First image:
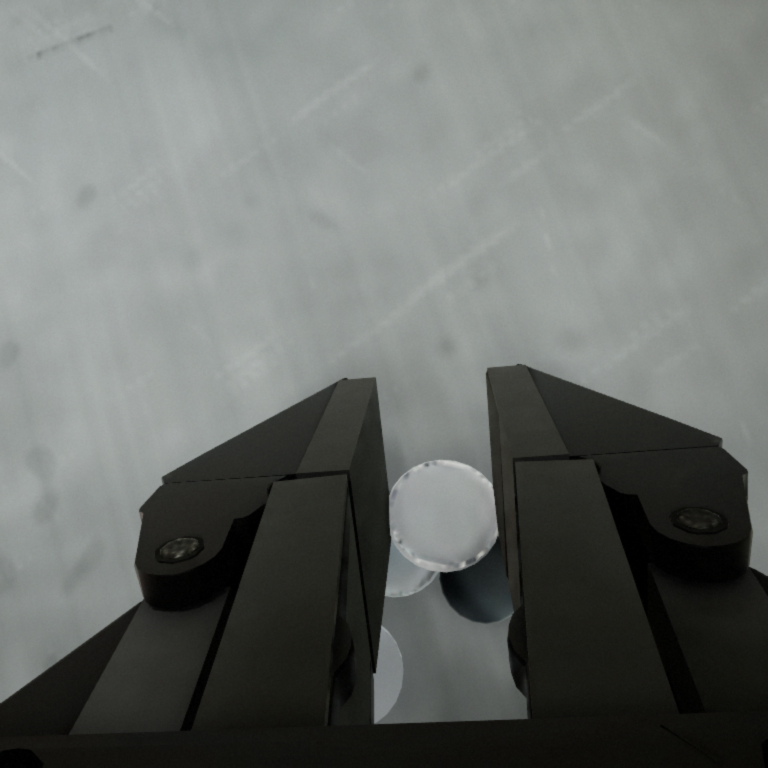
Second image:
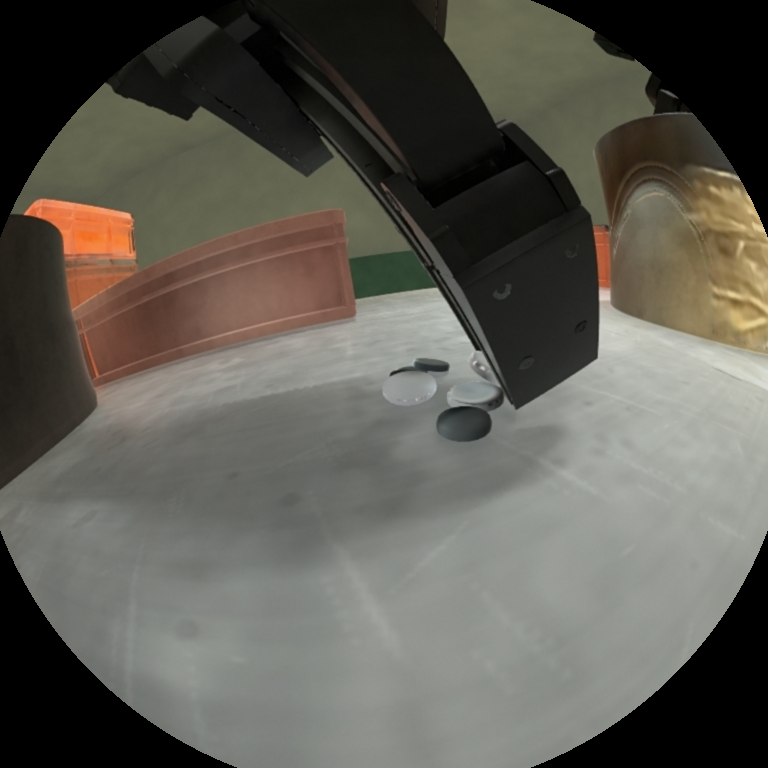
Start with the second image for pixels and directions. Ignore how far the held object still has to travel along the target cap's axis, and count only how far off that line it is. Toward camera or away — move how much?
9 mm away from the camera.
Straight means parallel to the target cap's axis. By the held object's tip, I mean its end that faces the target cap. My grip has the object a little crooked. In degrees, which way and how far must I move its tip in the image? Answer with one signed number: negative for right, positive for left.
-24°
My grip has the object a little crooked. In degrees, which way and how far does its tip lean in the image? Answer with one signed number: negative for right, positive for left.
24°
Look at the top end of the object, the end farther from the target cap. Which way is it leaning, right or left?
Right
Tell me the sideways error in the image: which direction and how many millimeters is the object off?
Right, 7 mm
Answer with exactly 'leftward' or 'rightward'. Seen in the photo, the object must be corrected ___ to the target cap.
leftward
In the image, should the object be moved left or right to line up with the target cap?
Left
